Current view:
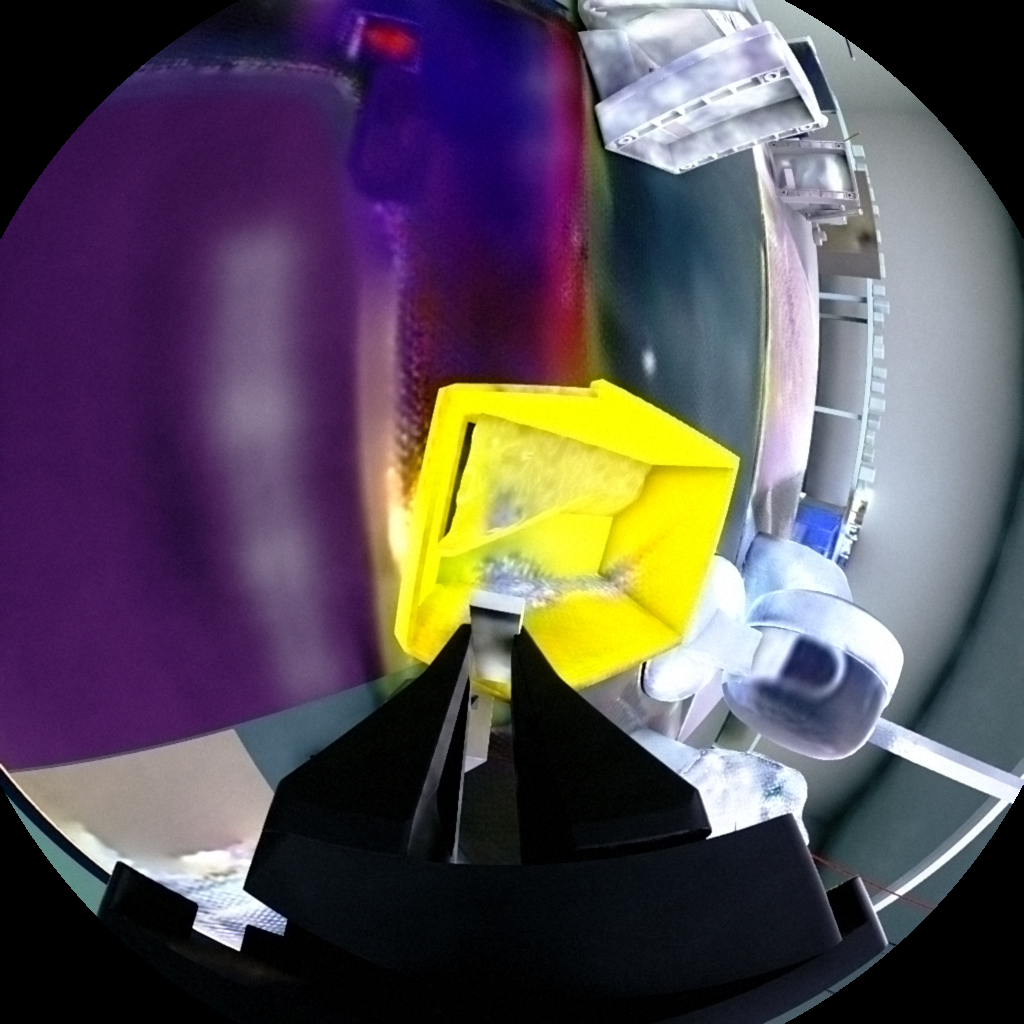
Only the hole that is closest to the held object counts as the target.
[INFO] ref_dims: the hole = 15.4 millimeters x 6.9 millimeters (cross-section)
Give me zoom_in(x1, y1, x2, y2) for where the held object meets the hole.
zoom_in(390, 610, 570, 790)
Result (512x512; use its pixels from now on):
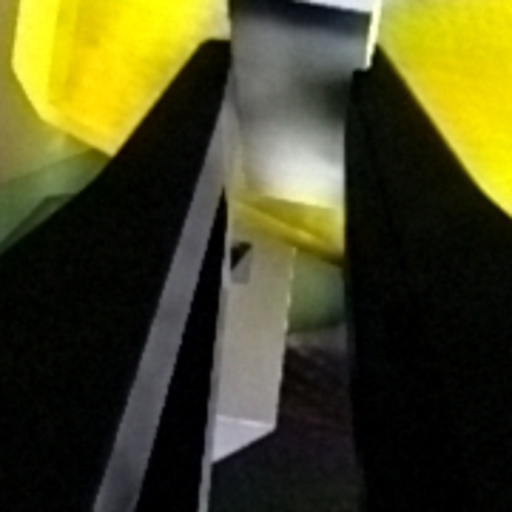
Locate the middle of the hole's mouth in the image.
[200, 254]
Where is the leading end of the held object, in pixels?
[298, 185]
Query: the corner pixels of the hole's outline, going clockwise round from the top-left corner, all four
[152, 221], [254, 243], [248, 286], [144, 264]
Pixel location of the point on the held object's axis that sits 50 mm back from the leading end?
[305, 3]
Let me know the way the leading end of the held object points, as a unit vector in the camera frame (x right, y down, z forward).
[-0.05, 0.67, 0.74]
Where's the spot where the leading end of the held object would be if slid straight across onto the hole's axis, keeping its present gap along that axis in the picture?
[244, 190]
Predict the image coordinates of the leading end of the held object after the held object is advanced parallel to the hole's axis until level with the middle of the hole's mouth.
[246, 249]
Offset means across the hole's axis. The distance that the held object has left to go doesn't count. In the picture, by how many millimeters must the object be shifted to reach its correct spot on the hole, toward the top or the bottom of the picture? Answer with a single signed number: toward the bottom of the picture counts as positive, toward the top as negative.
+2 mm
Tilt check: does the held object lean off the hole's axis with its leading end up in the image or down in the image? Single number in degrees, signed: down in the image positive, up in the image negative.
-3
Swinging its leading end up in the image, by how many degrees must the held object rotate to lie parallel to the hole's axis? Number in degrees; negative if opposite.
-3
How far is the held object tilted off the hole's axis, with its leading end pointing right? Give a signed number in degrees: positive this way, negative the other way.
15
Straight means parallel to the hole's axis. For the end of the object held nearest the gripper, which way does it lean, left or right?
left
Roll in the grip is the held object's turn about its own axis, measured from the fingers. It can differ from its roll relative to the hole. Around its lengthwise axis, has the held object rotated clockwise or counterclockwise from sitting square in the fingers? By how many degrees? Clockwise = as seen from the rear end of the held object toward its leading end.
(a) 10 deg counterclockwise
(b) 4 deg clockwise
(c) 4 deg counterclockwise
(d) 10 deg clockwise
d
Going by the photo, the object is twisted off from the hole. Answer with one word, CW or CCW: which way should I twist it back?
CCW
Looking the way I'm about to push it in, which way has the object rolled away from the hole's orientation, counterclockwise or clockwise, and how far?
Clockwise, 5°.
